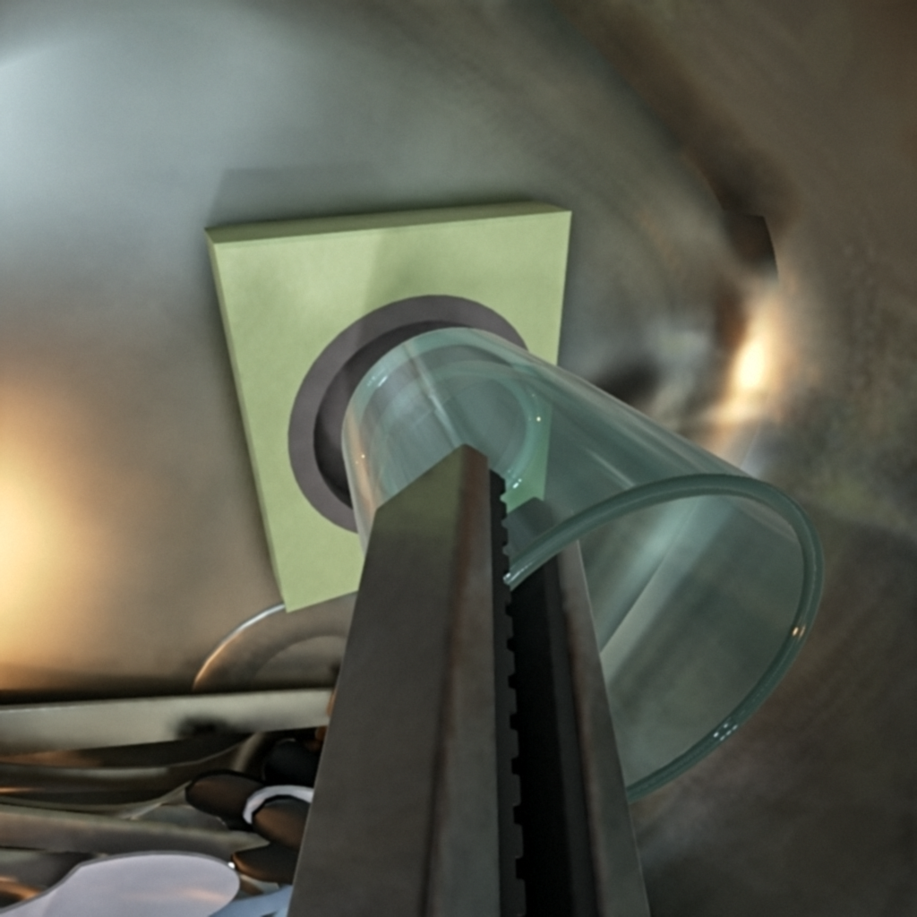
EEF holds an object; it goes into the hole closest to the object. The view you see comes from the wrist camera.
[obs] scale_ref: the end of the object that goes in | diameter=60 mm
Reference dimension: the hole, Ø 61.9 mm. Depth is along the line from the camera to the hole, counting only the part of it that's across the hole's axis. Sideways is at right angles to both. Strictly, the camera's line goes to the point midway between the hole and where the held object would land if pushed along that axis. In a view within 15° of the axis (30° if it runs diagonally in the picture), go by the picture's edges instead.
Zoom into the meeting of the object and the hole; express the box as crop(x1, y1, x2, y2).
crop(120, 180, 690, 750)
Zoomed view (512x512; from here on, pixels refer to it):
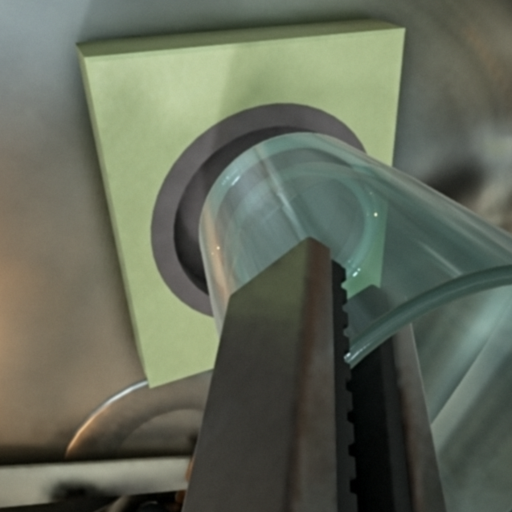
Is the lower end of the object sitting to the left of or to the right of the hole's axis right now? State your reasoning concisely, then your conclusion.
Leading end at (292, 222), hole at (271, 222)
Gap along the axis ≈ 4.6 mm
Pushed straight in, it lands at (286, 216)
Its miss has a component of 14.6 px right
Scale that way ≈ 3.18 px/mm
Offset = 14.6 / 3.18 = 4.6 mm
Answer: right
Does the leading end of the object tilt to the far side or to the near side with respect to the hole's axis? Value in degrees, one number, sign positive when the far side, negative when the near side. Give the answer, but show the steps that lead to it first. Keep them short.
If it were straight, the object would be seen about 37° from end-on
It's seen about 32° from end-on
Its back end leans 37 - 32 = 5° to the near side, so its leading end points to the far side
Answer: 5
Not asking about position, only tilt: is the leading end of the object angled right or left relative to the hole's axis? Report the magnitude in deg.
right, 4°
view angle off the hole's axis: 36°
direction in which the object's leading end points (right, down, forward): [-0.34, -0.47, 0.81]
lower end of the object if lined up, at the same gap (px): (277, 228)
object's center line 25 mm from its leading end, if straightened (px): (330, 262)
